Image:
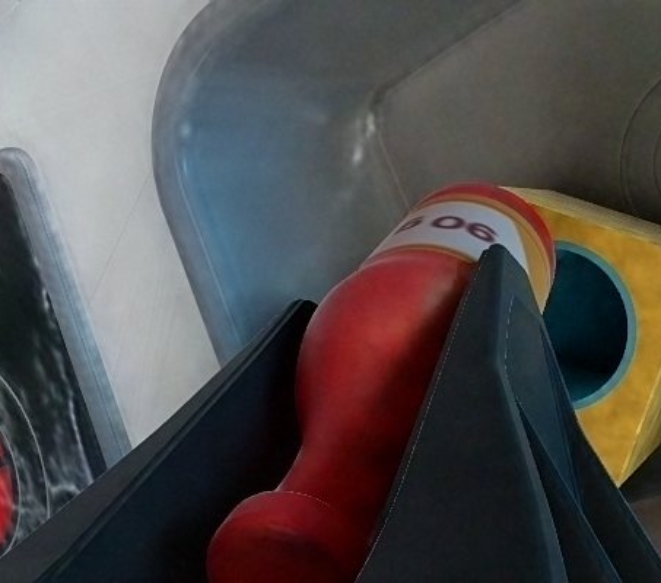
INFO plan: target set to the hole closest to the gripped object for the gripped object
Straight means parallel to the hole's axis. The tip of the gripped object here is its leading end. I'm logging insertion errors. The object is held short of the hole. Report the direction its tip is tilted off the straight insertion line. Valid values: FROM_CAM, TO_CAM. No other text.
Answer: FROM_CAM
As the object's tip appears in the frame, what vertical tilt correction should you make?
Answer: Tip tilted down
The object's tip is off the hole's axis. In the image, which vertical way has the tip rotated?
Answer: Up
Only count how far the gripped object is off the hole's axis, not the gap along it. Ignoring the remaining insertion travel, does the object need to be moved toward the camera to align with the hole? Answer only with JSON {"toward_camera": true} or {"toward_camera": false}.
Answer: {"toward_camera": true}
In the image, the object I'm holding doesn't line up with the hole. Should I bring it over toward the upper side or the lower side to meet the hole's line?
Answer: lower
